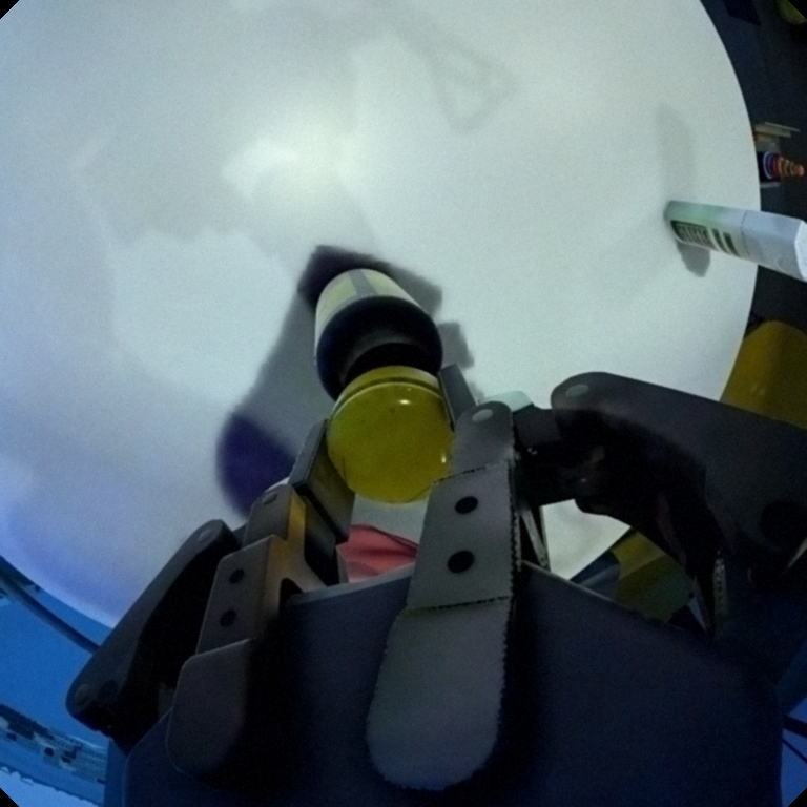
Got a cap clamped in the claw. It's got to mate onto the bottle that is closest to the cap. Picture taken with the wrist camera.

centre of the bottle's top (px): (392, 389)
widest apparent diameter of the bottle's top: 99 px
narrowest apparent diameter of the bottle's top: 88 px
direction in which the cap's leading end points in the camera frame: [-0.02, -0.41, 0.91]
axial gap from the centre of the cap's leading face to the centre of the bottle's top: 8.2 mm
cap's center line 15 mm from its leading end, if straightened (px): (406, 454)
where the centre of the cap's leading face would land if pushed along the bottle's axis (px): (391, 413)
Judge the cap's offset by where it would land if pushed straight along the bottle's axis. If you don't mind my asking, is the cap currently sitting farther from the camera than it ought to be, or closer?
farther
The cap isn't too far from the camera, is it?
Yes, it is.
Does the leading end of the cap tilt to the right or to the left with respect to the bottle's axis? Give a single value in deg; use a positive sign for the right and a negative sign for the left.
9
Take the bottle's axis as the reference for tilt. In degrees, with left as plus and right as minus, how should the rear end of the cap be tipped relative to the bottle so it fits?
-9°
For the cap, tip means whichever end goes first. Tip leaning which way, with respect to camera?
Away from the camera.
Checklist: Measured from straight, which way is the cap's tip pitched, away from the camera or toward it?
The tip is pitched 7° away from the camera.
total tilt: 11 deg
